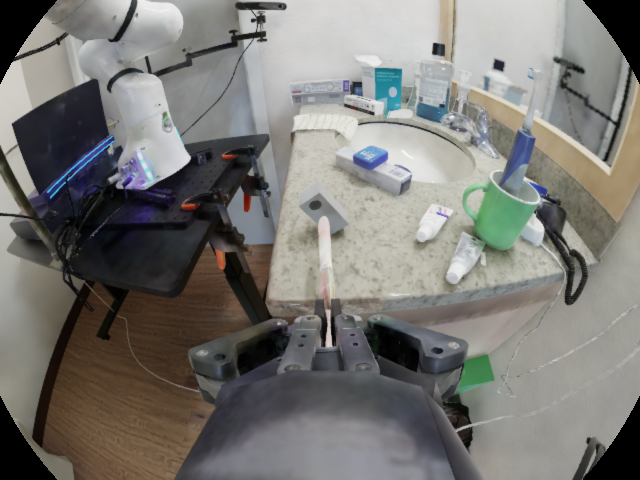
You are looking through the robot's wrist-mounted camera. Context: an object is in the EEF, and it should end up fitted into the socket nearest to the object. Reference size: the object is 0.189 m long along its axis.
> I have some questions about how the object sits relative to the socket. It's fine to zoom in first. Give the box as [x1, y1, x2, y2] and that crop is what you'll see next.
[270, 180, 370, 280]
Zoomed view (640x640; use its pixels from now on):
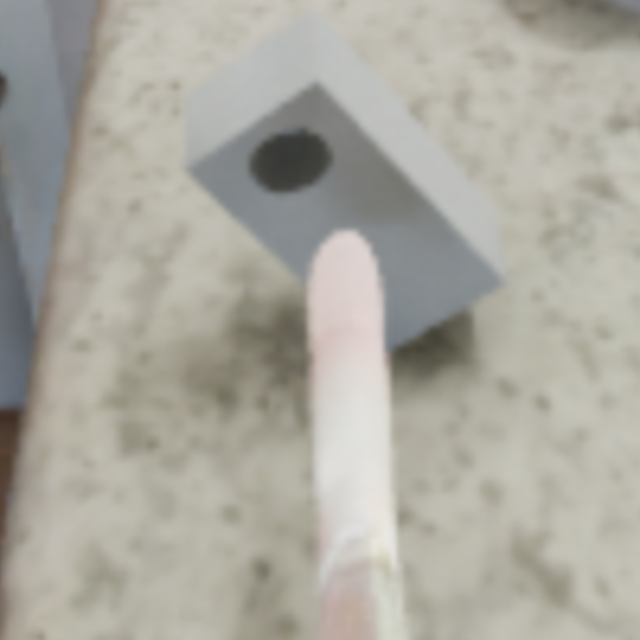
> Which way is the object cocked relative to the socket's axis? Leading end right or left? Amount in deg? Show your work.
Leading end at (342, 244)
50 mm back along its center line: (351, 449)
If it were straight, that would be at (356, 459)
The difference has a component of 4.7 px left
At about 6.83 px/mm, that's 4.7 / 6.83 = 0.7 mm
Its back end leans asin(0.7 / 50) = 1° that way, so its leading end points right
Answer: 1° right
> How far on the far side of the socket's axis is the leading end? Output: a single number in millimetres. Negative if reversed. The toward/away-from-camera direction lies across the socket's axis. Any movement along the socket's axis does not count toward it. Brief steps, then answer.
Leading end at (342, 244), socket at (290, 161)
Gap along the axis ≈ 18.2 mm
Pushed straight in, it lands at (338, 180)
Its miss has a component of 20.4 px away from the camera
Scale that way ≈ 4.51 px/mm
Offset = 20.4 / 4.51 = 4.5 mm
Answer: 4.5
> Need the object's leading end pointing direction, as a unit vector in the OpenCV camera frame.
[-0.02, -0.67, 0.75]
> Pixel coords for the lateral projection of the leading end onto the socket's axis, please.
(292, 225)
